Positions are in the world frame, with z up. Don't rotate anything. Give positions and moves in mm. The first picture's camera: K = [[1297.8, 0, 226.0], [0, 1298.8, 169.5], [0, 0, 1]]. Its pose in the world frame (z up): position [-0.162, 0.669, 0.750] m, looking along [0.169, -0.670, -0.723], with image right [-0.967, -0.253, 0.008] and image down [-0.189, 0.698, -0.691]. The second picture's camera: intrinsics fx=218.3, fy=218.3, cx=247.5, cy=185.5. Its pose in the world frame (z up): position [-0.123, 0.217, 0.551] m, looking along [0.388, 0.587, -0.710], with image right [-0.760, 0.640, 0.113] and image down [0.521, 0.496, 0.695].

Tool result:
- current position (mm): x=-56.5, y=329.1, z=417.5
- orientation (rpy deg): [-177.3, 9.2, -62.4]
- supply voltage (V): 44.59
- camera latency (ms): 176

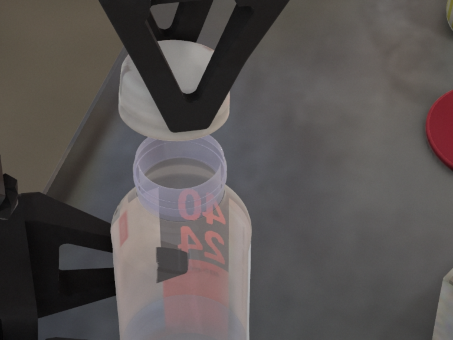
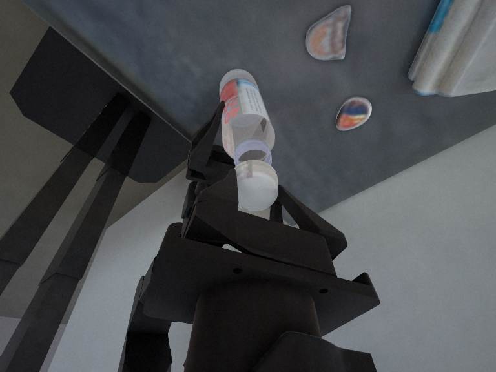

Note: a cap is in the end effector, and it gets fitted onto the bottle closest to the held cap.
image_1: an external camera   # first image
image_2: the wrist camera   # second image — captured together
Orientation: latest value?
[-177.3, 9.2, -62.4]

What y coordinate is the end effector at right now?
329.1

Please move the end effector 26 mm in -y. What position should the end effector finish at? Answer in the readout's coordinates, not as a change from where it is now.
x=-56.5, y=303.1, z=417.5

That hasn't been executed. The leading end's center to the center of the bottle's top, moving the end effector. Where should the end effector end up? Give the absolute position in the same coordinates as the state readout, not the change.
x=-59.0, y=331.3, z=395.2
